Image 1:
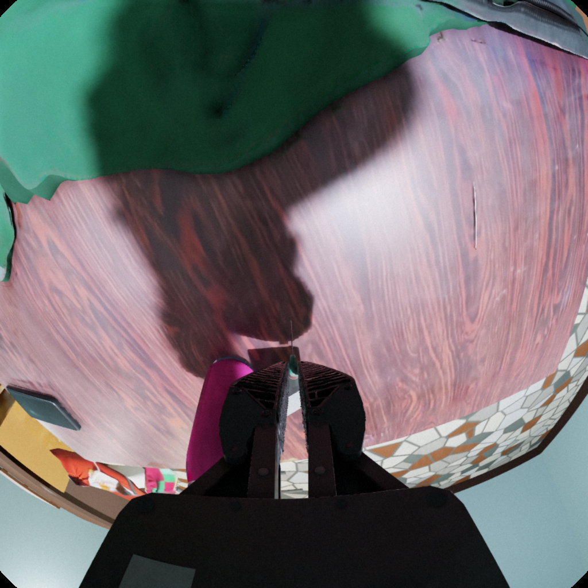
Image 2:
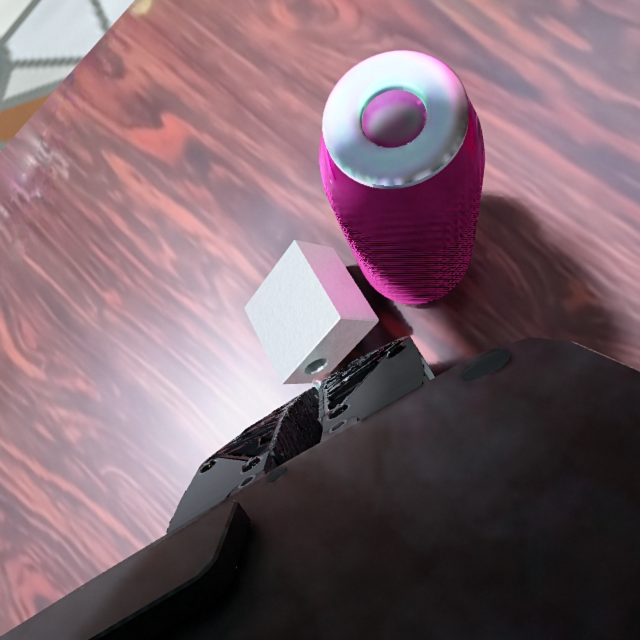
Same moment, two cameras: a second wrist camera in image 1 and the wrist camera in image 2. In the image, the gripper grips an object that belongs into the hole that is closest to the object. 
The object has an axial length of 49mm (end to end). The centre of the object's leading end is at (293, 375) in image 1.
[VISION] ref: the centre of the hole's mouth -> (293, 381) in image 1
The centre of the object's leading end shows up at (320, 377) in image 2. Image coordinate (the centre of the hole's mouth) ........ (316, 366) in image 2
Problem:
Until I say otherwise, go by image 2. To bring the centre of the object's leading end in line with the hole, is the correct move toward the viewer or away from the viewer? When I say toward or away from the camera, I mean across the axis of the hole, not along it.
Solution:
Toward
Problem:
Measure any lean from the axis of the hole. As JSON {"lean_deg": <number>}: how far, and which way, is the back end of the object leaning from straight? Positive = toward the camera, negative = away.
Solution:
{"lean_deg": -12}
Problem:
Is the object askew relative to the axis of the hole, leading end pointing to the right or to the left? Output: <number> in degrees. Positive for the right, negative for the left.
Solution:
-1
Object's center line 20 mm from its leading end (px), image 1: (292, 355)
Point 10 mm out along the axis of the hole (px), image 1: (292, 374)
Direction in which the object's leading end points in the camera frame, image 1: [0.04, 0.82, 0.57]
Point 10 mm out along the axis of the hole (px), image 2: (329, 390)
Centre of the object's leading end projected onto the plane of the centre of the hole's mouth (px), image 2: (317, 370)
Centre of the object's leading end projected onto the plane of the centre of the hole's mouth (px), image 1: (294, 377)
